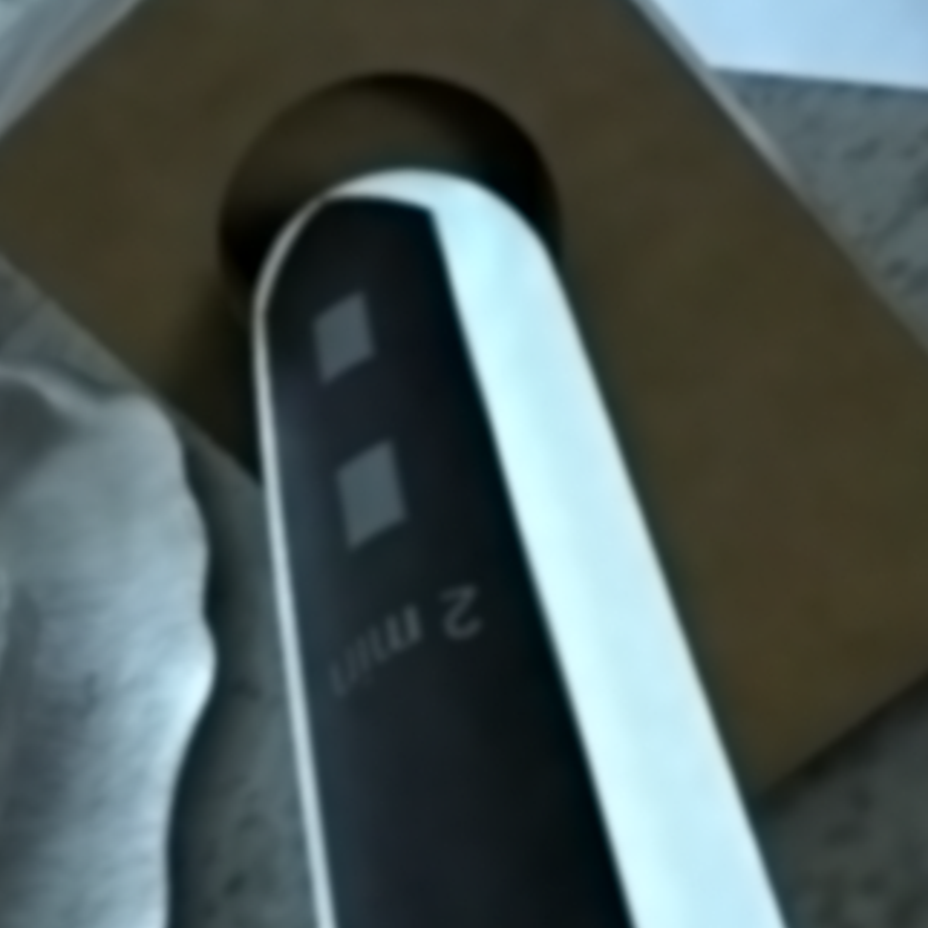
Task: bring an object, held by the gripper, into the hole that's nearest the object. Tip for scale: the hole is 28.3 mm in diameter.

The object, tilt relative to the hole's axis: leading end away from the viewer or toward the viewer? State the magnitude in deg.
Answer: 5° toward
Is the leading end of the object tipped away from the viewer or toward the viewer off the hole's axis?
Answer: Toward
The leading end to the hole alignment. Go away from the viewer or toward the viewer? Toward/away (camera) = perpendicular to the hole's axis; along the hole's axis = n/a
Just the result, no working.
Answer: Toward
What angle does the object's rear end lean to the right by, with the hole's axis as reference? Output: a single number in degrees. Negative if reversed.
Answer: -1
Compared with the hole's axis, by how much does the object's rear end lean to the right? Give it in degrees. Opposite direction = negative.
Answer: -1
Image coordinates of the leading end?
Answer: (403, 297)
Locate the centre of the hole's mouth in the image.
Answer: (391, 243)
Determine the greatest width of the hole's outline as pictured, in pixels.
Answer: 347
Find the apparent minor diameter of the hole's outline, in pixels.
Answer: 325
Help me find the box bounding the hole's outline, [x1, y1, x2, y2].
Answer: [216, 72, 561, 400]
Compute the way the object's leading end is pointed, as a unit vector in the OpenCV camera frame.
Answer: [-0.11, -0.65, 0.75]
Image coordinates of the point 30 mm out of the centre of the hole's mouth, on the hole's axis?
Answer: (438, 418)
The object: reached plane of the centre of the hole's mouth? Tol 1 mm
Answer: No
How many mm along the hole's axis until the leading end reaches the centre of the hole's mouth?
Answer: 7 mm
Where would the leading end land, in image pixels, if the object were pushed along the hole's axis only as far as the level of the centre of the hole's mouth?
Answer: (393, 261)
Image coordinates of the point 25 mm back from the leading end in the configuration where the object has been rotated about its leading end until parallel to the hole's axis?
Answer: (444, 451)
